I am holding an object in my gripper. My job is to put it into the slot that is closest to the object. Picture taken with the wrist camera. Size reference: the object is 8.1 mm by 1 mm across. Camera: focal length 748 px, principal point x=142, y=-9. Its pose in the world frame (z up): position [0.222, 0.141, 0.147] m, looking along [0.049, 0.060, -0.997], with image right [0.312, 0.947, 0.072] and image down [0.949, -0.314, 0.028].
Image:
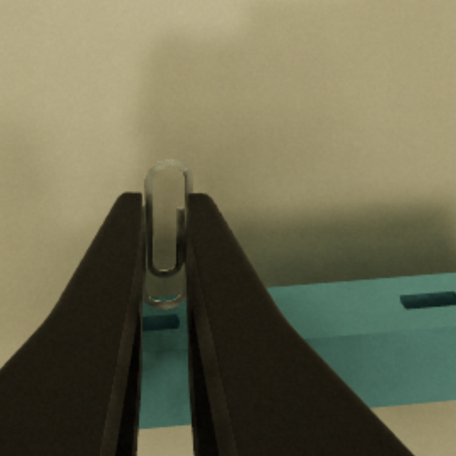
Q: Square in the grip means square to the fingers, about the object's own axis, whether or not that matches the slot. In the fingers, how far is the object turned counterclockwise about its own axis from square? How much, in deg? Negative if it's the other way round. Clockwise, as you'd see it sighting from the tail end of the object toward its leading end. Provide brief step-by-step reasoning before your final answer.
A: Across its leading end, its midline runs from x=146, y=309 to x=183, y=306
Square in the fingers, that would run from x=146, y=308 to x=183, y=308
So it's rolled about 5° counterclockwise
Final answer: 5
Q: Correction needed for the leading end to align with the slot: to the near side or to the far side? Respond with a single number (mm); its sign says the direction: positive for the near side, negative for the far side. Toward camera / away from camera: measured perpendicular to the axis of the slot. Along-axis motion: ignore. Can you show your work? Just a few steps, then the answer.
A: Leading end at x=165, y=308, slot at x=148, y=323
Gap along the axis ≈ 0.8 mm
Pushed straight in, it lands at x=165, y=311
Its miss has a component of 11.8 px to the far side
Scale that way ≈ 5.44 px/mm
Offset = 11.8 / 5.44 = 2.2 mm
Final answer: 2.2
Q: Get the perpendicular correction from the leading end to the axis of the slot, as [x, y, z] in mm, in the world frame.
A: [0.1, -2.9, 1.7]
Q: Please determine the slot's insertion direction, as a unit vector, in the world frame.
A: [0.87, -0.24, -0.43]
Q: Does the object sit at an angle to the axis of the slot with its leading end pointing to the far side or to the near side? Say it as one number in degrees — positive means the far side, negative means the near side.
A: -1
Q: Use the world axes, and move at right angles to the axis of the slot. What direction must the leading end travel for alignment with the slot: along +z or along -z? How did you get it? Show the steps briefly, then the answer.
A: Move right ≈ -2.6 mm, along [0.30, 0.95, 0.09]
Move to the far side ≈ -2.2 mm, along [-0.39, 0.21, -0.90]
z: -2.6 × 0.09 + -2.2 × -0.9 = 1.7 mm
Final answer: +z
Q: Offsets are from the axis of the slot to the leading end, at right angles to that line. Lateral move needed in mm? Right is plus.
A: -2.6 mm
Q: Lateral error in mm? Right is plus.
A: 2.6 mm
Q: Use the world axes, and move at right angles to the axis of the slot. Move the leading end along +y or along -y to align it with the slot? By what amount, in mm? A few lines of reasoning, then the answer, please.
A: Move right ≈ -2.6 mm, along [0.30, 0.95, 0.09]
Move to the far side ≈ -2.2 mm, along [-0.39, 0.21, -0.90]
y: -2.6 × 0.95 + -2.2 × 0.21 = -2.9 mm
Final answer: 2.9 mm -y
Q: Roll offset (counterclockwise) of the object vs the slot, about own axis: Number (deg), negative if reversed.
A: -1
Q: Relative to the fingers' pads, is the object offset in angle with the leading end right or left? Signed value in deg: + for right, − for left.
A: 0
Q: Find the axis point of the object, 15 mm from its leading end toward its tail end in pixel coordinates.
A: x=165, y=236
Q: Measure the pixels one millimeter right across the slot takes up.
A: 6.5
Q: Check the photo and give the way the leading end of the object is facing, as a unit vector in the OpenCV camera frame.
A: [0.01, 0.89, 0.45]
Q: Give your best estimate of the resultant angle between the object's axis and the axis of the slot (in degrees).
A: 1
